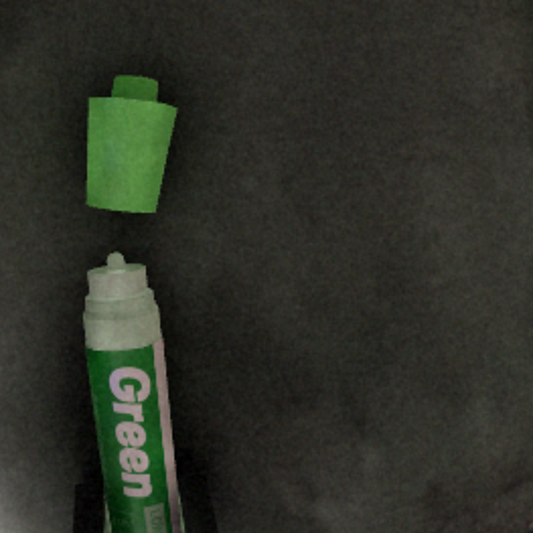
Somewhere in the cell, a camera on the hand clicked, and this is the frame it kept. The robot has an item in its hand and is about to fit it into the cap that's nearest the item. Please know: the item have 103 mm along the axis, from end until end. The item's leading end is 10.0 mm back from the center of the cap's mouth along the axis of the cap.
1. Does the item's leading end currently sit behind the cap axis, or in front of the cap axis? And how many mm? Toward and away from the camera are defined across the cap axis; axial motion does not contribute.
Can't tell exactly from this view: probably between 16.0 mm in front and 5.0 mm behind. I'd look again from closer, or from another side.
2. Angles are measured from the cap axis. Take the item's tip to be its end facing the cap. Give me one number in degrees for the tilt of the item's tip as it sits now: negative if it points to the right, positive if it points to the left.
+12°
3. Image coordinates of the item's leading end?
(114, 252)
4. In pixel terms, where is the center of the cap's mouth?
(121, 207)
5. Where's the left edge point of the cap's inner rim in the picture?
(89, 204)
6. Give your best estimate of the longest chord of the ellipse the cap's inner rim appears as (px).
64
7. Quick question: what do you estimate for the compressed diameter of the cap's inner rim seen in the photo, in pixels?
6
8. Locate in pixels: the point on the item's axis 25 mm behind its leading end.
(126, 360)
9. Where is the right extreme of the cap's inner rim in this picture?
(152, 211)
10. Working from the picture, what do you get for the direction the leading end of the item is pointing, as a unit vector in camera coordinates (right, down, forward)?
[-0.08, -0.98, -0.19]
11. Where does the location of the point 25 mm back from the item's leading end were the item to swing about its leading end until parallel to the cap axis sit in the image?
(104, 359)
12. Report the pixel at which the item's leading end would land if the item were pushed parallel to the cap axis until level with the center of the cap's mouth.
(119, 207)
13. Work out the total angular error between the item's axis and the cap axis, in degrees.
12
